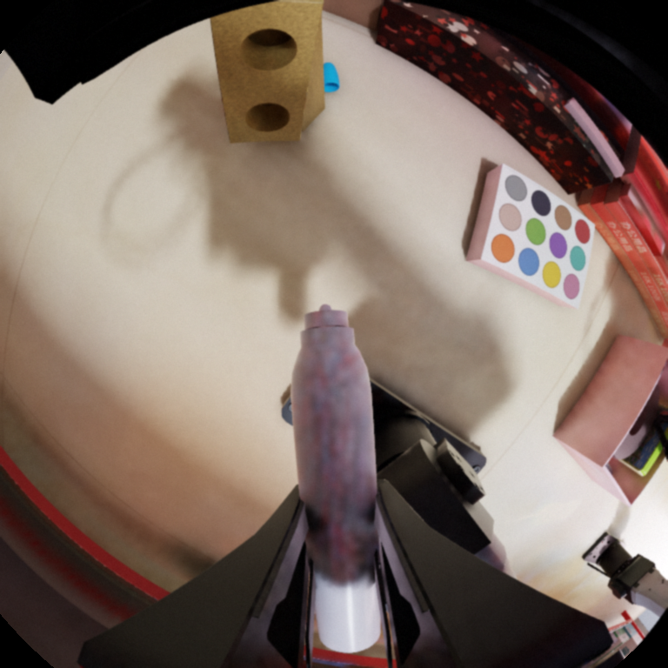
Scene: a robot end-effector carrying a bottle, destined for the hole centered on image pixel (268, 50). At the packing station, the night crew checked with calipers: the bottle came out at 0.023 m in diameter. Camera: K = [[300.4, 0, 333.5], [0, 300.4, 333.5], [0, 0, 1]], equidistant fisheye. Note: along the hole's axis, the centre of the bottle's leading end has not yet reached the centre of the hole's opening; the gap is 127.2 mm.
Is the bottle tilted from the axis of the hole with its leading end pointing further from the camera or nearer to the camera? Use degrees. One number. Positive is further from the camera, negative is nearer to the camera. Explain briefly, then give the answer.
If it were straight, the bottle would be seen about 82° from end-on
It's seen about 77° from end-on
Its rear end leans 82 - 77 = 5° nearer to the camera, so its leading end points further from the camera
Answer: 5

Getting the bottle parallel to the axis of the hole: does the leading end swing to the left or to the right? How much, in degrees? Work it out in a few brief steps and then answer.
Leading end at (324, 304)
50 mm back along its center line: (336, 473)
If it were straight, that would be at (337, 467)
The difference has a component of 3.0 px to the left
At about 3.33 px/mm, that's 3.0 / 3.33 = 0.9 mm
Its rear end leans asin(0.9 / 50) = 1° that way, so its leading end points to the right
Answer: 1 degree left

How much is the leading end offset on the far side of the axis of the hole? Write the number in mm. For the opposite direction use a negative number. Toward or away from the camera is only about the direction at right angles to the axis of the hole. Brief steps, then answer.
Leading end at (324, 304), hole at (268, 50)
Gap along the axis ≈ 127.2 mm
Pushed straight in, it lands at (307, 43)
Its miss has a component of 6.1 px nearer to the camera
Scale that way ≈ 1.54 px/mm
Offset = 6.1 / 1.54 = 4.0 mm
Answer: -4.0

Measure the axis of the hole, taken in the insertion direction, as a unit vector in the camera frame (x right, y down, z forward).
[-0.08, -1.00, 0.04]

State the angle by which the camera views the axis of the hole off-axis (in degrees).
33
